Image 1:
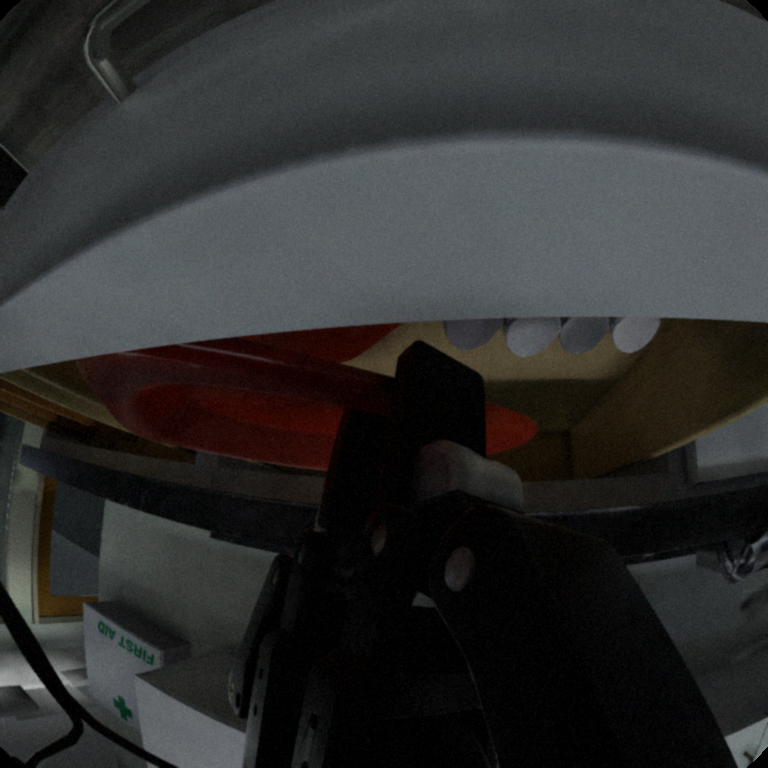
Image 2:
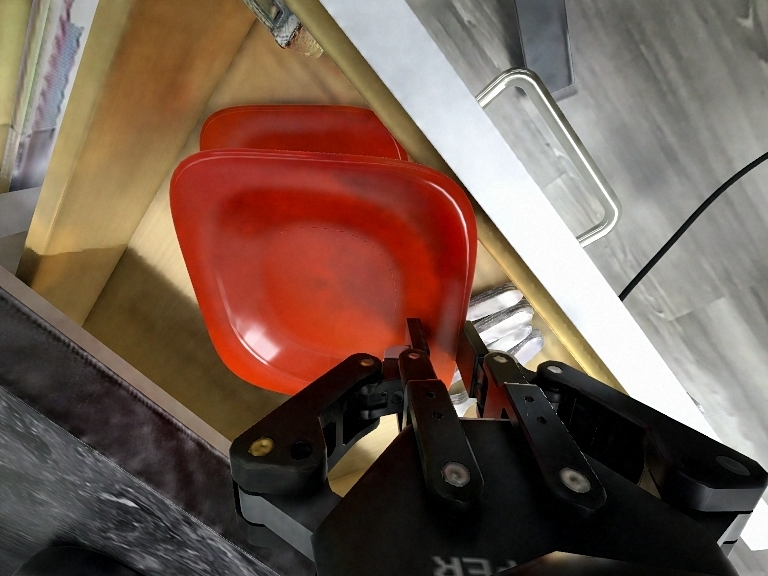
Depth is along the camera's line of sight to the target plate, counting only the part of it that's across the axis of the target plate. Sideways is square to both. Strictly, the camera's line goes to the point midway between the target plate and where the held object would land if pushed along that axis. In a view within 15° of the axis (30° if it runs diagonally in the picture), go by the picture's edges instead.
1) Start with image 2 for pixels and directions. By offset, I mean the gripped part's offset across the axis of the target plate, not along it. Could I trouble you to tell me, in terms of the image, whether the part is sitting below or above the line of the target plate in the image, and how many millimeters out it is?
Below, 13.6 mm
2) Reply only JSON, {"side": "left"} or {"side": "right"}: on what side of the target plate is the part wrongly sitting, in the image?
{"side": "right"}
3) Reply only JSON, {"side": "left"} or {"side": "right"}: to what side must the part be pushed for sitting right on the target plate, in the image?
{"side": "left"}
